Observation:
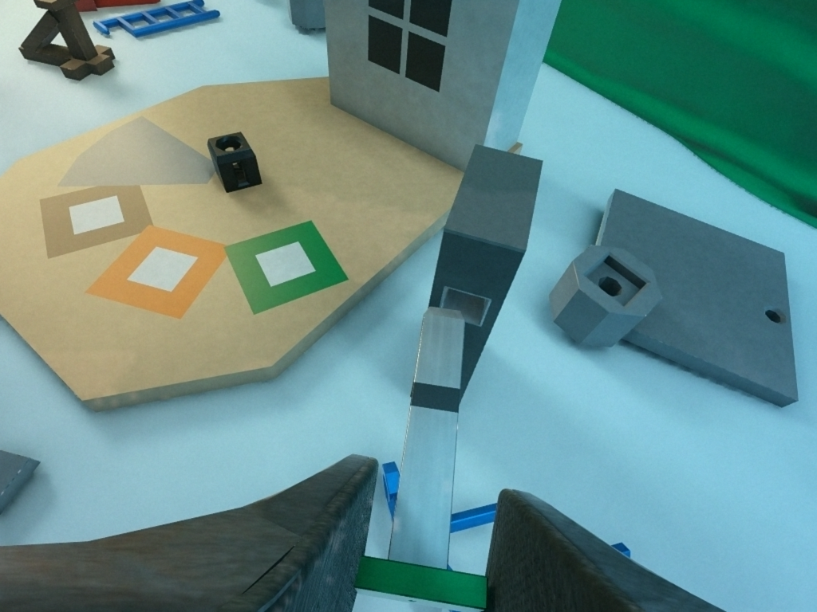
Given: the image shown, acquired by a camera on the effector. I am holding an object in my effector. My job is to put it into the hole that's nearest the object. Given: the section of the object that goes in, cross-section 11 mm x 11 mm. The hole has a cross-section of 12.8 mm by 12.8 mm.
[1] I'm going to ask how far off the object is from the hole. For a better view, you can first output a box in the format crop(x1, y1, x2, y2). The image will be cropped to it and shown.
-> crop(340, 160, 610, 430)
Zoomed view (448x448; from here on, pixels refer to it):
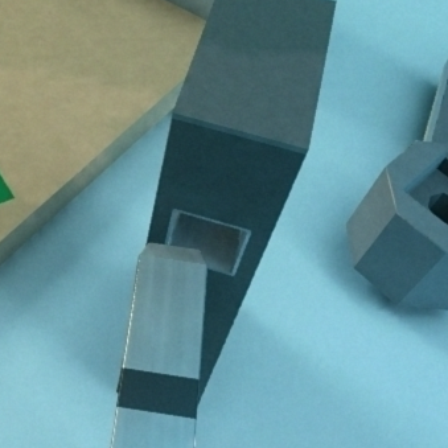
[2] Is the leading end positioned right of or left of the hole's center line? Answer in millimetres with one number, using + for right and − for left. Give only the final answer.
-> -4.8
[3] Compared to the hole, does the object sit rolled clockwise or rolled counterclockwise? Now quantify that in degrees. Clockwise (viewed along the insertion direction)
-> counterclockwise, 2°
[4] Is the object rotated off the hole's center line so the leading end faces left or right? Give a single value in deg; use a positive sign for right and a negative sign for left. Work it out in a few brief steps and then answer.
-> Leading end at (170, 259)
30 mm back along its center line: (152, 429)
If it were straight, that would be at (119, 422)
The difference has a component of 33.2 px right
At about 7.12 px/mm, that's 33.2 / 7.12 = 4.7 mm
Its rear end leans asin(4.7 / 30) = 9° that way, so its leading end points left
So: -9
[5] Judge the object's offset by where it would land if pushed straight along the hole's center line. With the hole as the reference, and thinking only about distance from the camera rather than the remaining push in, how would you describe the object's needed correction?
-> Further from the camera
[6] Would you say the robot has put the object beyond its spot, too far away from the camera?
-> No
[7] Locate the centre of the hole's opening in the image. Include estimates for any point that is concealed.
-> (204, 243)
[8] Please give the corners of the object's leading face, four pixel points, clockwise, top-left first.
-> (146, 239), (202, 247), (194, 279), (141, 271)
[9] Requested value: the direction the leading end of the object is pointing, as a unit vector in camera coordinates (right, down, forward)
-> [0.14, -0.78, 0.61]
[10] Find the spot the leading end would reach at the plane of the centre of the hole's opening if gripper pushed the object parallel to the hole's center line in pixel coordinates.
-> (183, 219)
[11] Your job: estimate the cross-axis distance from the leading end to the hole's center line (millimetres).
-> 6.8 mm
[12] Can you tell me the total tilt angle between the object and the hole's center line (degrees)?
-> 9°
